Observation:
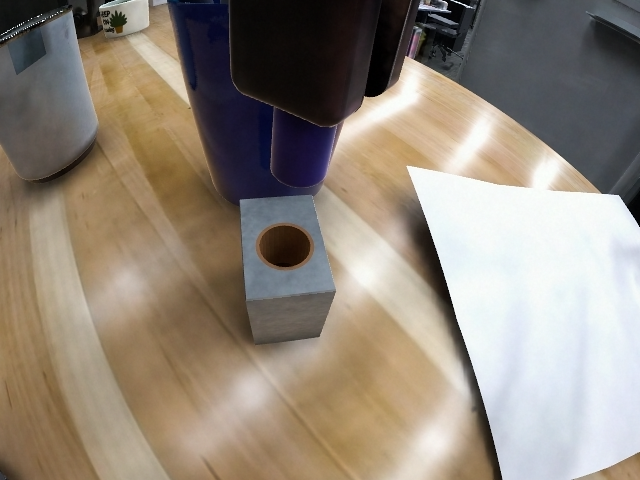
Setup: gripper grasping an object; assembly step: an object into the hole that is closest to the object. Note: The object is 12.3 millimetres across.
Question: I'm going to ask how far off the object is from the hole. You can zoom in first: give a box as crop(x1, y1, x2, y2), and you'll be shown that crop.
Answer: crop(180, 20, 430, 270)
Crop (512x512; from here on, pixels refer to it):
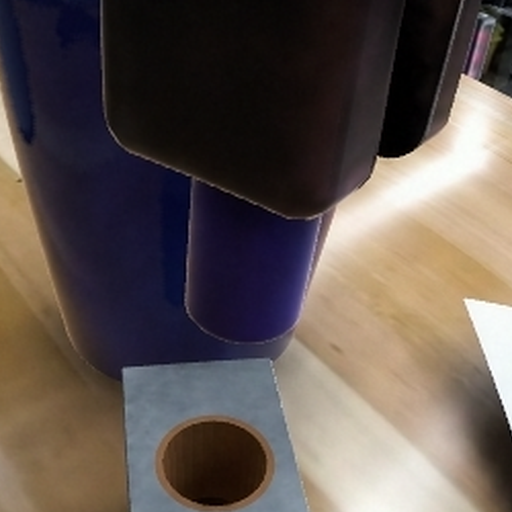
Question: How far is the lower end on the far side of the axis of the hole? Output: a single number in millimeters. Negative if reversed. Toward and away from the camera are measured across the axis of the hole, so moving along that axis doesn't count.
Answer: -0.3
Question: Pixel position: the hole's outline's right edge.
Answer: (267, 464)
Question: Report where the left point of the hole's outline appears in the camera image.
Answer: (162, 457)
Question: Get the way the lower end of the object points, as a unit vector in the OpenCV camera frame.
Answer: [-0.15, 0.60, 0.78]
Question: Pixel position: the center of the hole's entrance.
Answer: (214, 461)
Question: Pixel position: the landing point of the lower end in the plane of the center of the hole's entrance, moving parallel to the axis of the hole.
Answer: (229, 464)
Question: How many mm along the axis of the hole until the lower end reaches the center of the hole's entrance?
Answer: 28.7 mm
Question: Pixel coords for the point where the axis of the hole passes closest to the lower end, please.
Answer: (224, 304)
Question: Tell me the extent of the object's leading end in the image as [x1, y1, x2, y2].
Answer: [185, 272, 299, 346]
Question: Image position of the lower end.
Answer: (243, 307)
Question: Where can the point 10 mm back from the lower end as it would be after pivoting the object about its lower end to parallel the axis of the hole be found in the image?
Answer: (250, 229)
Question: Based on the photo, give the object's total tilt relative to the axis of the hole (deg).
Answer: 1
